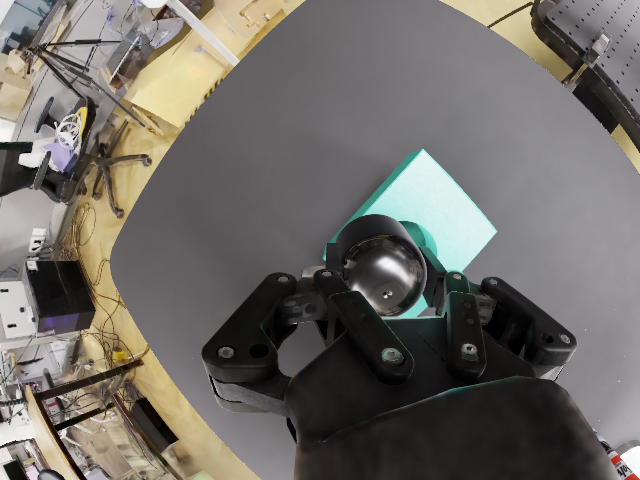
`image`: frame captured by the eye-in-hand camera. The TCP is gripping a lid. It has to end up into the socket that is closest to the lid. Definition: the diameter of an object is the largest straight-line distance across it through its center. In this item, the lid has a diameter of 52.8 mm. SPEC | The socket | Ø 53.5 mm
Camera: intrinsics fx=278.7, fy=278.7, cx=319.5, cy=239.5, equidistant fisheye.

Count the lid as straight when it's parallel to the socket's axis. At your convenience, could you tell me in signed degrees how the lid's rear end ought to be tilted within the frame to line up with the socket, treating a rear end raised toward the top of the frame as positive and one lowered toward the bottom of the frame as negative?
+10.3°

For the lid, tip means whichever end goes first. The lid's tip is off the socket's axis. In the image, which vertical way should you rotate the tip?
Down

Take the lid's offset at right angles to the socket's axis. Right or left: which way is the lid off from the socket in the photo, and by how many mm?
Left, 21.6 mm

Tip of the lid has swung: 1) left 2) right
1

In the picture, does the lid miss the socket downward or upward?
It misses upward in the picture.

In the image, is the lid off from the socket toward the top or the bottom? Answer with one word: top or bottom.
top
